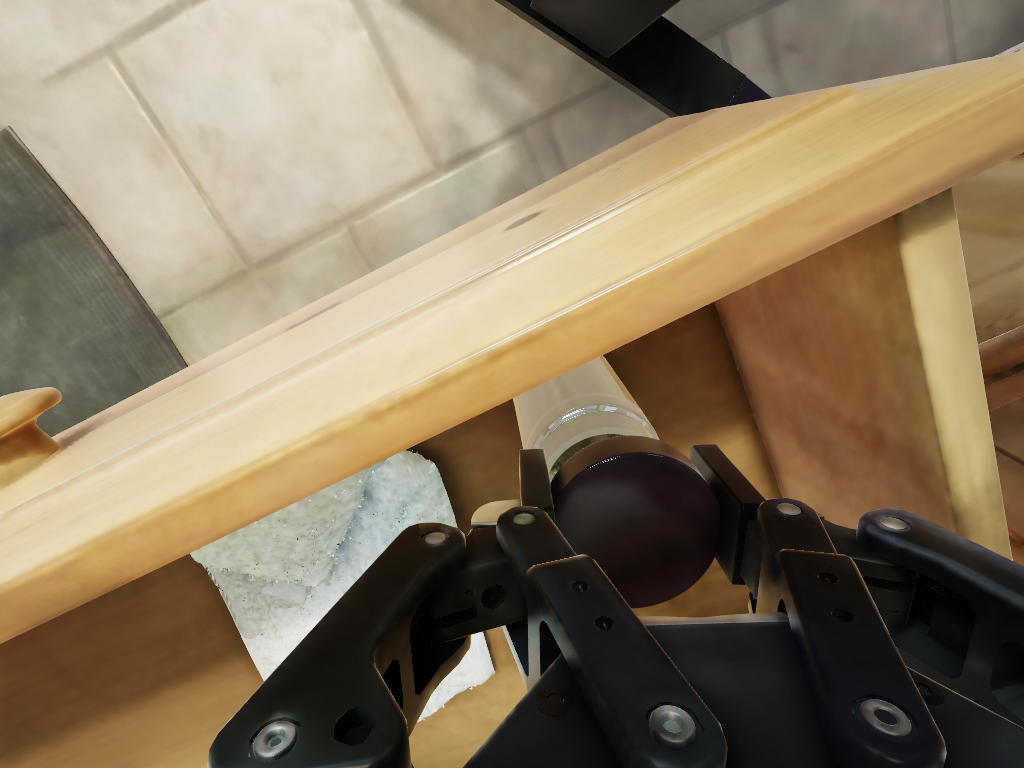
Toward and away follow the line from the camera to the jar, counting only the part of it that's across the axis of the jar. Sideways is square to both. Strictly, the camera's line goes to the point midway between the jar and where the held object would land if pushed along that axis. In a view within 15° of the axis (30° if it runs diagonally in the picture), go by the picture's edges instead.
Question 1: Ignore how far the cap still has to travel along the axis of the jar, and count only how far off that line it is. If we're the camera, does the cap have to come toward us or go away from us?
toward us
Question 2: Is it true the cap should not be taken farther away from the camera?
Yes
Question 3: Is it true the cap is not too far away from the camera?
No
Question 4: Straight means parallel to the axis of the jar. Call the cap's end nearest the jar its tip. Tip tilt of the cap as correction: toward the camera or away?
As correction, the tip should be tilted 6° toward the camera.
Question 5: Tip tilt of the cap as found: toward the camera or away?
As found, the tip is tilted 6° away from the camera.
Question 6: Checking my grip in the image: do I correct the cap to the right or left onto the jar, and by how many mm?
Left, 2.7 mm
